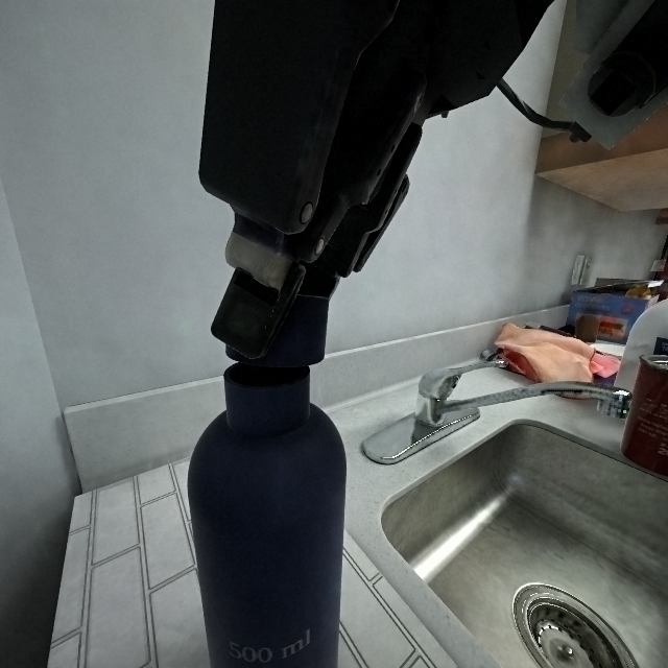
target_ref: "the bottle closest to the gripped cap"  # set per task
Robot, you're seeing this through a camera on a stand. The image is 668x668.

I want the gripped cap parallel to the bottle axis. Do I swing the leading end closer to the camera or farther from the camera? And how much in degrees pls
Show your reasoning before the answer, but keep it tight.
Leading end at x=276, y=355
10 mm back along its center line: x=277, y=333
If it were straight, that would be at x=275, y=333
The difference has a component of 0.7 px farther from the camera
At about 0.6 px/mm, that's 0.7 / 0.6 = 1.2 mm
Its top leans asin(1.2 / 10) = 7° that way, so its leading end points closer to the camera
So: 7° farther

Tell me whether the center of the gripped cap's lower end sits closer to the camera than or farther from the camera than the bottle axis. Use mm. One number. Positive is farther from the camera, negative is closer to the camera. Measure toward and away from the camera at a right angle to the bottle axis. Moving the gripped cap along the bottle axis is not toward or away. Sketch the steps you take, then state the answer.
Leading end at x=276, y=355, bottle at x=268, y=370
Gap along the axis ≈ 5.7 mm
Pushed straight on, it lands at x=276, y=367
Its miss has a component of 2.3 px farther from the camera
Scale that way ≈ 0.85 px/mm
Offset = 2.3 / 0.85 = 2.7 mm
So: +2.7

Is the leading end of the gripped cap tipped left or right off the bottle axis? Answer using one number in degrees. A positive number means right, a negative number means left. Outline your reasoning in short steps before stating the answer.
Leading end at x=276, y=355
10 mm back along its center line: x=277, y=333
If it were straight, that would be at x=275, y=333
The difference has a component of 2.1 px right
At about 2.33 px/mm, that's 2.1 / 2.33 = 0.9 mm
Its top leans asin(0.9 / 10) = 5° that way, so its leading end points left
So: -5
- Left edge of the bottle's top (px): x=223, y=372
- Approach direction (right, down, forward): [-0.03, 0.96, 0.26]
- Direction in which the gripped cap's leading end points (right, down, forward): [-0.09, 0.99, 0.13]
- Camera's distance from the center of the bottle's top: 12.9 cm
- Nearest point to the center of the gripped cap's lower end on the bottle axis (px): x=267, y=358
